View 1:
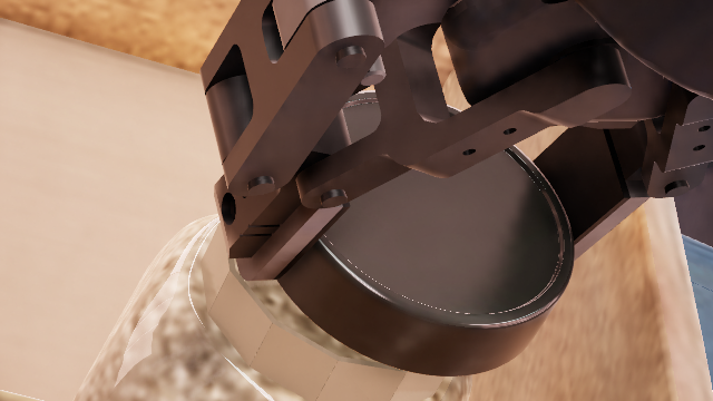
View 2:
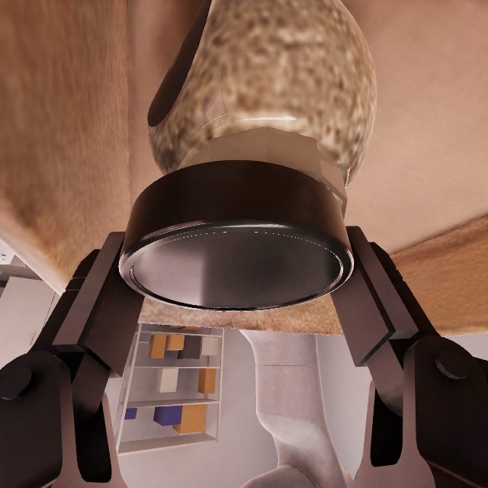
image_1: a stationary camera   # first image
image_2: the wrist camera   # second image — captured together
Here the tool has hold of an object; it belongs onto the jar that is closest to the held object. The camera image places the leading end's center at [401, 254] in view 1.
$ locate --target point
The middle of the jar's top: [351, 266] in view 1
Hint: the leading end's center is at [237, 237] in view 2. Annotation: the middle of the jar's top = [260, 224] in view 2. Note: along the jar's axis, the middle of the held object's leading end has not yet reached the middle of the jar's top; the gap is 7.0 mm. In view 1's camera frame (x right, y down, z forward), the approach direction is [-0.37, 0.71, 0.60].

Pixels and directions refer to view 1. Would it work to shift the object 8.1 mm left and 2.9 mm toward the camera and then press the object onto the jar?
No. Tilt the object's rear end 4° away from the camera, pivoting on its leading end. Then make that move, and slide it straight on.
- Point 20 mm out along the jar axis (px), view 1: [387, 199]
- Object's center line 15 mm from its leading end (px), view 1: [429, 207]
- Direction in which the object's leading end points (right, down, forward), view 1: [-0.36, 0.66, 0.65]
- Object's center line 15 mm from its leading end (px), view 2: [238, 279]
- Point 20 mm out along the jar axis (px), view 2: [261, 278]
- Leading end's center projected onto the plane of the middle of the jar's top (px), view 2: [238, 219]
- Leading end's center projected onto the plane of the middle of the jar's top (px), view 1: [389, 277]
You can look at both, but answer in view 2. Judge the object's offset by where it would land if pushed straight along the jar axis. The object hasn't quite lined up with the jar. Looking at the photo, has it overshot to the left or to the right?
It has overshot to the left.
